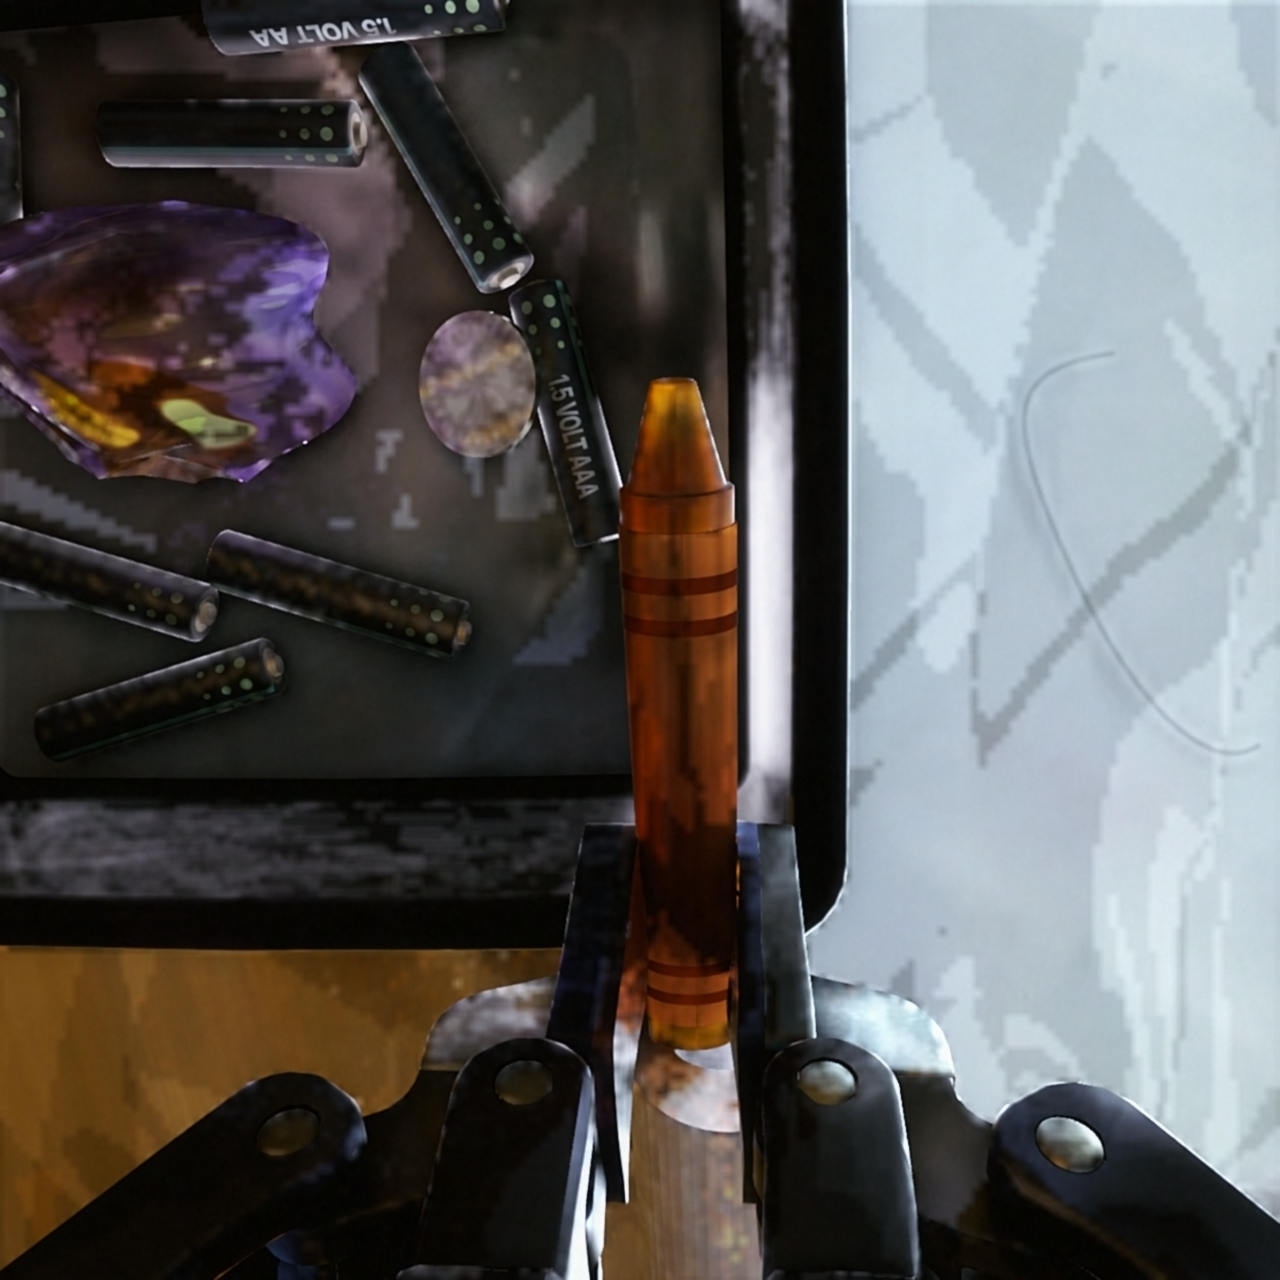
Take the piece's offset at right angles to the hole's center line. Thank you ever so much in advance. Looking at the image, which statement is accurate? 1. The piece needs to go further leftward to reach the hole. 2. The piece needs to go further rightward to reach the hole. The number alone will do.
2
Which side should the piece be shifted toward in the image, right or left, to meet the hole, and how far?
Right, 4.3 mm
